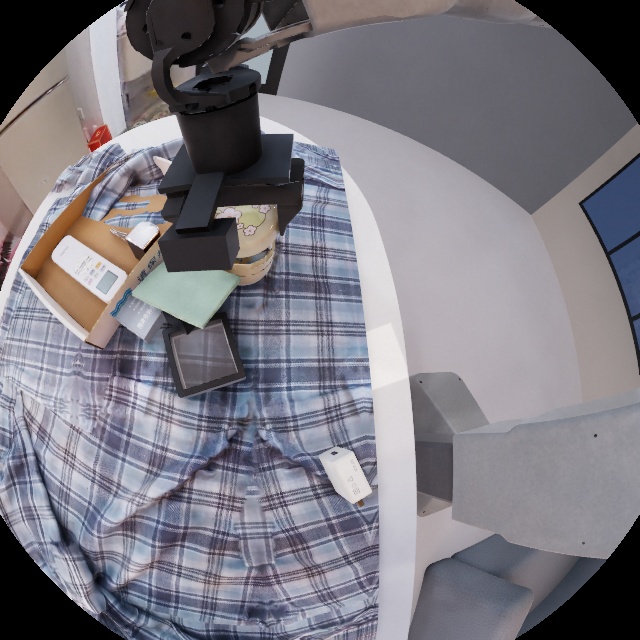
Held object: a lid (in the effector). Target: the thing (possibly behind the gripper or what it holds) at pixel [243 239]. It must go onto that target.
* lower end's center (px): (244, 227)
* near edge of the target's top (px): (241, 265)
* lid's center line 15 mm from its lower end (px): (241, 218)
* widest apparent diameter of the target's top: 62 px
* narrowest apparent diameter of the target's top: 49 px
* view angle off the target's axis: 37°
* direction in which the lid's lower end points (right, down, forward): [-0.06, 0.27, 0.96]
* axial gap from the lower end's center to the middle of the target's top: 13.0 mm
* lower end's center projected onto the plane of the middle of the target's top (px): (244, 234)
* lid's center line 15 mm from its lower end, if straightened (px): (245, 217)
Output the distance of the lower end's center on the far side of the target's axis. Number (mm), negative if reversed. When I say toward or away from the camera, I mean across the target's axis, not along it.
6.2
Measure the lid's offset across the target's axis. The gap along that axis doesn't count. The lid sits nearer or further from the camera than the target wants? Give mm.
Further, 6.2 mm.
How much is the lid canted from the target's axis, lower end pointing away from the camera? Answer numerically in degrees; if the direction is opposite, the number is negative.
4
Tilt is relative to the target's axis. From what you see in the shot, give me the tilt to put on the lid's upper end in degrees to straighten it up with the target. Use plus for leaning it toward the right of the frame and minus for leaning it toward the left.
13°
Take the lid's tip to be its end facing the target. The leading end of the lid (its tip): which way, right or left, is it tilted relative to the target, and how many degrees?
Right, 13°
